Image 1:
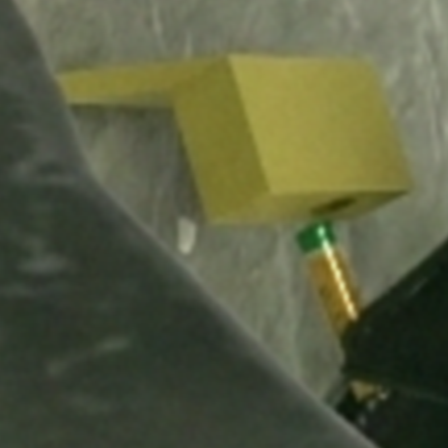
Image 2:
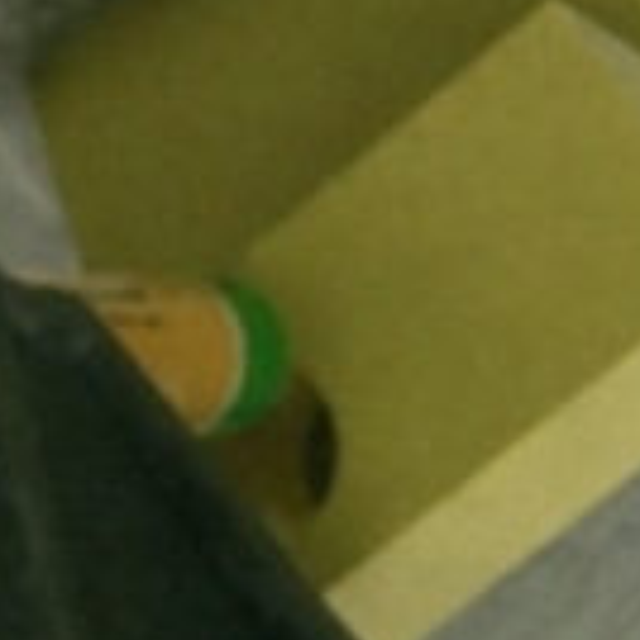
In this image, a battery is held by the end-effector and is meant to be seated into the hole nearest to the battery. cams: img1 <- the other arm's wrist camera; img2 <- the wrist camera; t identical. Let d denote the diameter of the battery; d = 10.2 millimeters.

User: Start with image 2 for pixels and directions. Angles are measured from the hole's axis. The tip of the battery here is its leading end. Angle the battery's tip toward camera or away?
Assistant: away

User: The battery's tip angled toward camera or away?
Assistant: toward

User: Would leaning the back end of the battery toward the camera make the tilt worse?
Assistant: No

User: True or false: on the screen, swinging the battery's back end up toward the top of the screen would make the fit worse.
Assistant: False

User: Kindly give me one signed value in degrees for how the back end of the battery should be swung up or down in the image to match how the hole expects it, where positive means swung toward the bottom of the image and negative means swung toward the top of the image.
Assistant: -5°

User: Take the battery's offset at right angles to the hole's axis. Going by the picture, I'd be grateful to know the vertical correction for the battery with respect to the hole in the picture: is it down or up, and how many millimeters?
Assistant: Down, 6 mm
